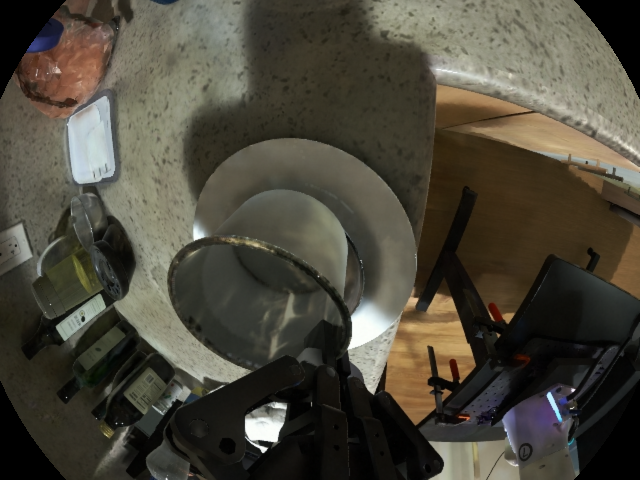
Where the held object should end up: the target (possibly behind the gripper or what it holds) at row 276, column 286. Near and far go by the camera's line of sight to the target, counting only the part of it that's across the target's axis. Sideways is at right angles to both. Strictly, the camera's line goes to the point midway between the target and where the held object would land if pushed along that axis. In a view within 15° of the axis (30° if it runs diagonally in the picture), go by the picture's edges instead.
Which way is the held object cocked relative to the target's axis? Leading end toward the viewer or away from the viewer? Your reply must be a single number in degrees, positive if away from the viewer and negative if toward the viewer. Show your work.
If it were straight, the held object would be seen about 33° from end-on
It's seen about 34° from end-on
Its tail end leans 34 - 33 = 1° away from the viewer, so its leading end points toward the viewer
Final answer: -1

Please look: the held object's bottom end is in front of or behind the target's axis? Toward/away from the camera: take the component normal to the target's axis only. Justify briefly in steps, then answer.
Leading end at (286, 247), target at (286, 276)
Gap along the axis ≈ 9.7 mm
Pushed straight in, it lands at (291, 242)
Its miss has a component of 30.2 px toward the viewer
Scale that way ≈ 0.99 px/mm
Offset = 30.2 / 0.99 = 30.5 mm
Final answer: in front

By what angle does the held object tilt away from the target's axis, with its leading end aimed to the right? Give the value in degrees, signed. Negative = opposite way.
-9
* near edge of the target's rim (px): (330, 223)
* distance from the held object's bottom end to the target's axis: 33.9 mm
